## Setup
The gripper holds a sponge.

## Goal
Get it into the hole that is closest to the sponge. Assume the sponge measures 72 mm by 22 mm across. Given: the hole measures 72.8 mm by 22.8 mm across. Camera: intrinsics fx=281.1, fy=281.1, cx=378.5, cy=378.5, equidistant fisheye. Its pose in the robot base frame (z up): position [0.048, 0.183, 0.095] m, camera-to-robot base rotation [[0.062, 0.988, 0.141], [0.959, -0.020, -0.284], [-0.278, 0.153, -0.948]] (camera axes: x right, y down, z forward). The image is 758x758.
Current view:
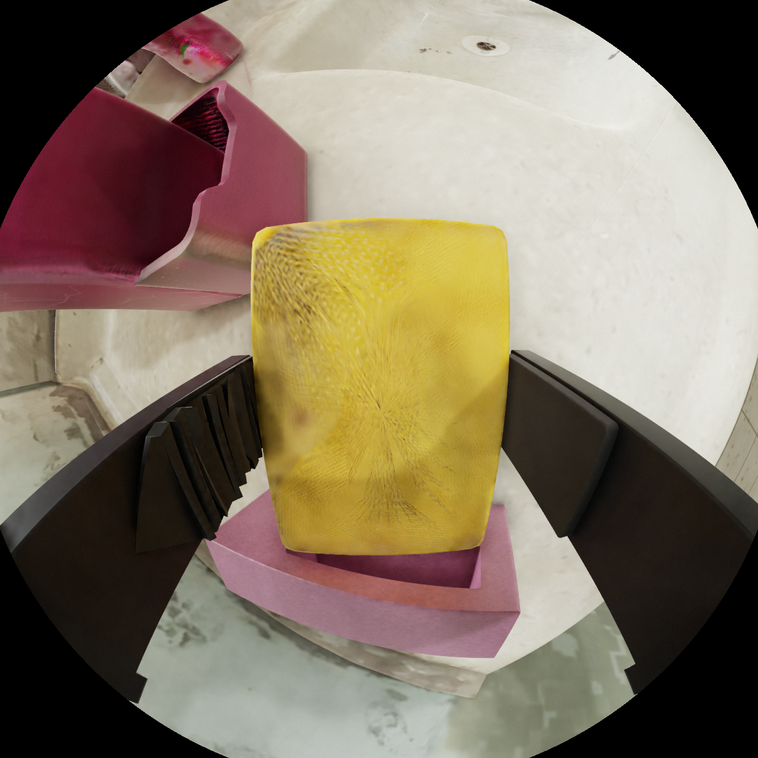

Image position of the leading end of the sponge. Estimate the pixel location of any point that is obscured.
(382, 537)
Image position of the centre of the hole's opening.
(382, 555)
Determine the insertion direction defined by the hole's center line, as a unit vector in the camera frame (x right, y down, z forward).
[0.02, 0.99, 0.15]
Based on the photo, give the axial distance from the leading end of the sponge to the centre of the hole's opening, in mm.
5.4
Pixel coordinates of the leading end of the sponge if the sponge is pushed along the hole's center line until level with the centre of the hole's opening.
(382, 547)
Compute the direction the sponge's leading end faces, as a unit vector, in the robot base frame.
[1.00, -0.06, -0.02]
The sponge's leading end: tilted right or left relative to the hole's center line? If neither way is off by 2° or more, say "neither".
neither
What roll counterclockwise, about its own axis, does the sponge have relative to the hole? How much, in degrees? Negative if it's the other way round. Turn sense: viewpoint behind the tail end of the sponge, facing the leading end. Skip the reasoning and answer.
+16
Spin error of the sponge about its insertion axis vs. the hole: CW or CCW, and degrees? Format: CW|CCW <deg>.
CCW 16
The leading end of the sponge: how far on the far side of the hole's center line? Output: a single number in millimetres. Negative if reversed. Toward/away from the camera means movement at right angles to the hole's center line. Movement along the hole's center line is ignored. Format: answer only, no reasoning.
+4.9
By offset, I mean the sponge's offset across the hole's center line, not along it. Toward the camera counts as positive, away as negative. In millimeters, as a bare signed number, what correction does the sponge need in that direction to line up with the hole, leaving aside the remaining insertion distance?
4.9
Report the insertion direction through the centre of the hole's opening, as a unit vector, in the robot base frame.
[1.00, -0.05, 0.00]
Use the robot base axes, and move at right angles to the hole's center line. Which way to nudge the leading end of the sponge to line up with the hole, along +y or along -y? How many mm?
1.3 mm +y
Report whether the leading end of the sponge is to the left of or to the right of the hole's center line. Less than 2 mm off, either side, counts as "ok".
ok
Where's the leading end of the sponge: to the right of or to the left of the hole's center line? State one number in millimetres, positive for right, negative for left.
+0.1
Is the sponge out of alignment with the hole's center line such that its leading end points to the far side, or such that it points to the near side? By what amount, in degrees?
1° to the far side
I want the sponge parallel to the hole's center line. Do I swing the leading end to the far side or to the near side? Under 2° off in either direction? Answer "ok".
ok
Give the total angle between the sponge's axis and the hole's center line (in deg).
1
